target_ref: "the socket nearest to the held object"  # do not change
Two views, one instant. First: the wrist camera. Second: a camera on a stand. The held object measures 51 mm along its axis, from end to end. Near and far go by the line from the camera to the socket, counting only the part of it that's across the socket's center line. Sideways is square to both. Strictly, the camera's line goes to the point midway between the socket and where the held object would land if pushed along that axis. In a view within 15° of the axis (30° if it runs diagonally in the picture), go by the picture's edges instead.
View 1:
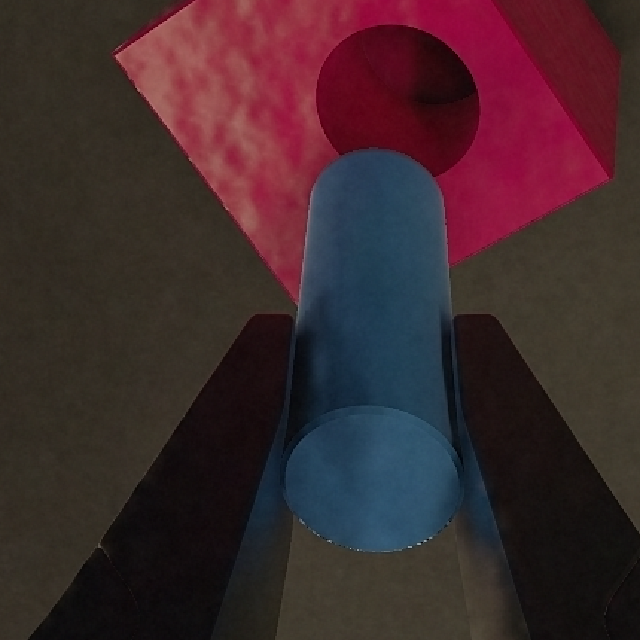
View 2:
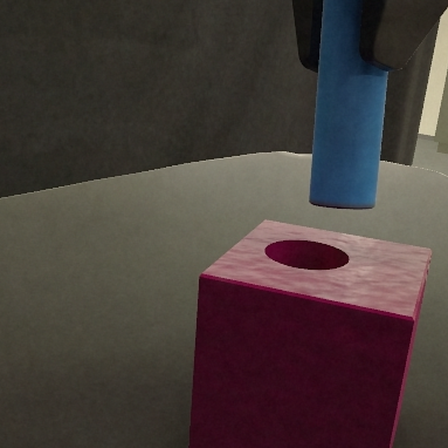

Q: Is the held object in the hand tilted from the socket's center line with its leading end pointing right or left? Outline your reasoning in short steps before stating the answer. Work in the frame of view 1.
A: Leading end at [376, 207]
50 mm back along its center line: [369, 478]
If it were straight, that would be at [276, 433]
The difference has a component of 104.2 px right
At about 11.44 px/mm, that's 104.2 / 11.44 = 9.1 mm
Its tail end leans asin(9.1 / 50) = 10° that way, so its leading end points left
Answer: Left
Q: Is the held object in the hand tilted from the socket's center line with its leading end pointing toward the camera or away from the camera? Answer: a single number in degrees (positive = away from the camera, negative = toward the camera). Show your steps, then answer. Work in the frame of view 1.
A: If it were straight, the held object would be seen about 26° from end-on
It's seen about 28° from end-on
Its tail end leans 28 - 26 = 2° away from the camera, so its leading end points toward the camera
Answer: -2
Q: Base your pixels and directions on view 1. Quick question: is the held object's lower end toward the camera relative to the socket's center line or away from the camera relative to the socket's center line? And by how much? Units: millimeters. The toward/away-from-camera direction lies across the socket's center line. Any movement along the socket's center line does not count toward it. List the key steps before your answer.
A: View 1: leading end at [376, 207], socket at [396, 105]
View 2: leading end at [342, 206], socket at [306, 254]
Let g be the gap along the axis, d the offset away from view 1's camera, and s the offset to the right in view 1
s ≈ 3.0 mm
In view 1 it looks 12.0 mm out along the axis: 0.37 g + 0.93 d - 0.02 s = 12.0
In view 2 it looks 12.5 mm out along the axis: 0.94 g + 0.11 d + 0.31 s = 12.5
Solving: g = 11.3 mm, d = 8.5 mm
Answer: Away, 8.5 mm
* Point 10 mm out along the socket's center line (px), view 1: [383, 133]
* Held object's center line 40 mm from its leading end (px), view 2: [356, 31]
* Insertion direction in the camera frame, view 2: [-0.07, 0.92, 0.38]
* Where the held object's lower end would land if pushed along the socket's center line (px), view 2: [335, 249]
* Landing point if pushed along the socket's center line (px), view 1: [392, 172]
